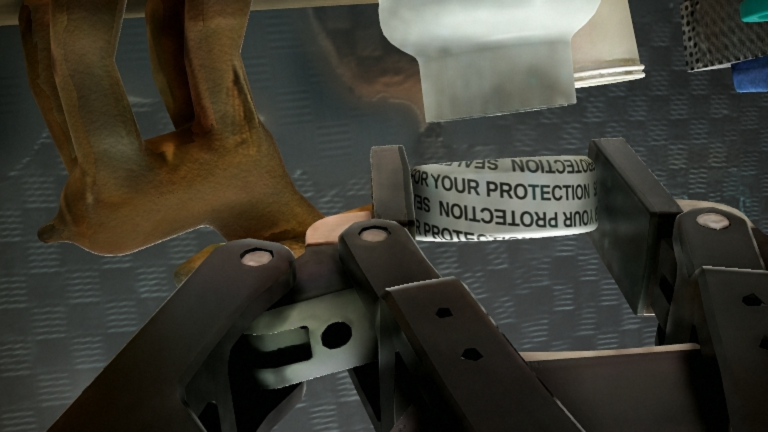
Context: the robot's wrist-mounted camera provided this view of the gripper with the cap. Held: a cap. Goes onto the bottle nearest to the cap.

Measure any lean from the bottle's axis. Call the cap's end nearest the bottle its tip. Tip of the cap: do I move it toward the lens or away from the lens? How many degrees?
Toward the lens, 4°
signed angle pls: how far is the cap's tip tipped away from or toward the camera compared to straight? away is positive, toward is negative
+4°
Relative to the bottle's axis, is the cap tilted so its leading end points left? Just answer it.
No
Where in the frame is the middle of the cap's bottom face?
(498, 162)
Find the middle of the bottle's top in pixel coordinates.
(500, 113)
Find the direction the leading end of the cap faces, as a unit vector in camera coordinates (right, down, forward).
[-0.06, -1.00, -0.03]
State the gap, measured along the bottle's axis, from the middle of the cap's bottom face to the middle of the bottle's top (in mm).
10
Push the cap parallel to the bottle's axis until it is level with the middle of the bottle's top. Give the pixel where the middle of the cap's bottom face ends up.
(492, 114)
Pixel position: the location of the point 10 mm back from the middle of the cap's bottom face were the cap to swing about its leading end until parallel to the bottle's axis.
(503, 208)
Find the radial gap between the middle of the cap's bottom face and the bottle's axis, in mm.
4
